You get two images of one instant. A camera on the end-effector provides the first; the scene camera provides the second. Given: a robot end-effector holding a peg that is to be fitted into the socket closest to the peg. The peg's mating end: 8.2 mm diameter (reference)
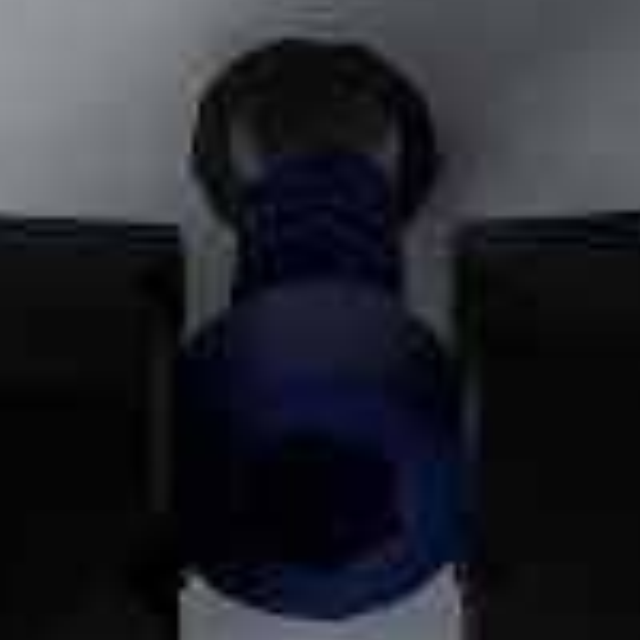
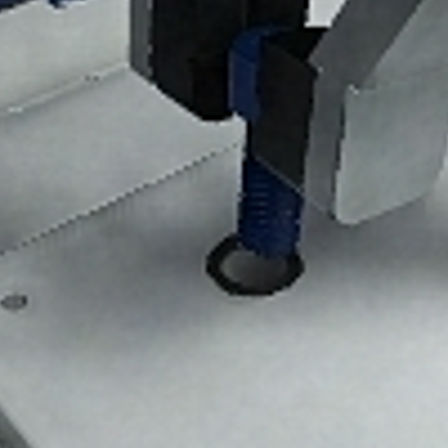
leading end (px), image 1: [319, 207]
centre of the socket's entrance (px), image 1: [313, 151]
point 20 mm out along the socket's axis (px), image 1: [306, 284]
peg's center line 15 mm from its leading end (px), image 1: [317, 345]
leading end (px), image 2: [267, 241]
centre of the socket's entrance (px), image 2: [254, 263]
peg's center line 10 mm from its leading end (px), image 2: [273, 177]
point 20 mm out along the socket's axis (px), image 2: [251, 139]
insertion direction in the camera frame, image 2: [0.04, 0.77, 0.64]
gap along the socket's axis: 2 mm
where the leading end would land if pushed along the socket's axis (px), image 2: [267, 254]
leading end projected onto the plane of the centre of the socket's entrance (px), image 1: [320, 193]
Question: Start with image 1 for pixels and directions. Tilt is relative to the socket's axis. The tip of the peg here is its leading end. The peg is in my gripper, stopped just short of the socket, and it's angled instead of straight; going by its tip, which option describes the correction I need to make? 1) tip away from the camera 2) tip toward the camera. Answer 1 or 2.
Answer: 1
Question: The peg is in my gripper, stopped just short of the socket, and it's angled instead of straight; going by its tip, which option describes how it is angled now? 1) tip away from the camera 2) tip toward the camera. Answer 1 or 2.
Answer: 2
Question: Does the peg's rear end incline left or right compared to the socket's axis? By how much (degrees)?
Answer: right, 1 degree
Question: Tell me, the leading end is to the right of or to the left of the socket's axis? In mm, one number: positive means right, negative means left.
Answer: 0
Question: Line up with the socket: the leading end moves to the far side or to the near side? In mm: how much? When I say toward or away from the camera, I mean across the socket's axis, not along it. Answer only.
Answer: near side, 2 mm
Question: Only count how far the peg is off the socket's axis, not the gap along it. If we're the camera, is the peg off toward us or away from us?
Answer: away from us
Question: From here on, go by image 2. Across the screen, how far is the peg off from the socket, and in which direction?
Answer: 2 mm to the right
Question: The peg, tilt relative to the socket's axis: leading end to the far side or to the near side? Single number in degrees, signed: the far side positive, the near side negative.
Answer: -5
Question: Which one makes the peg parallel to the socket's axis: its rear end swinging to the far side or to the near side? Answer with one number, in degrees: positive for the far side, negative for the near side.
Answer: -5
